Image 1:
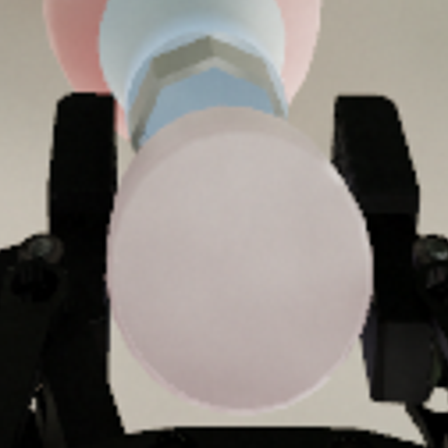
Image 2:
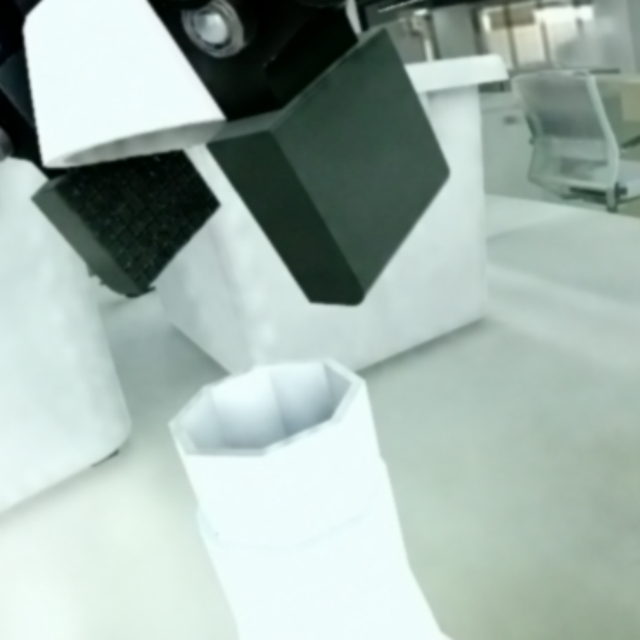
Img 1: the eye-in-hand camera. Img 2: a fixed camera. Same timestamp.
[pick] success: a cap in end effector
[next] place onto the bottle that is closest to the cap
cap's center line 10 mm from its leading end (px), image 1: [236, 255]
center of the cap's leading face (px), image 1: [230, 233]
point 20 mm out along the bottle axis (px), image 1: [223, 192]
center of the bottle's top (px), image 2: [263, 402]
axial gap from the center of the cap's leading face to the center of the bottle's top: 32.3 mm
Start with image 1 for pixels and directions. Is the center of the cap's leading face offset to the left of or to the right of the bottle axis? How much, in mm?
0.3 mm left
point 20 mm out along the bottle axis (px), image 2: [219, 244]
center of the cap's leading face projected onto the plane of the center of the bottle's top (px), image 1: [211, 144]
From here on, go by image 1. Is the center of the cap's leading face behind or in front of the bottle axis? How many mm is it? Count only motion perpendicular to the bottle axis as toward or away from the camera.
0.4 mm behind
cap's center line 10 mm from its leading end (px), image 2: [173, 49]
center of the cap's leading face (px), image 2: [185, 138]
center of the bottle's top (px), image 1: [212, 141]
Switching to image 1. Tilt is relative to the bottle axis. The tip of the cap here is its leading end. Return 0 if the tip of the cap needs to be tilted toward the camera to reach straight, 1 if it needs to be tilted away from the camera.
0
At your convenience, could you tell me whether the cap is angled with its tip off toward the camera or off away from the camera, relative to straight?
Away
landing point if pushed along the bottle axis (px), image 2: [260, 403]
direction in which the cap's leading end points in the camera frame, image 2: [0.12, 0.90, 0.41]
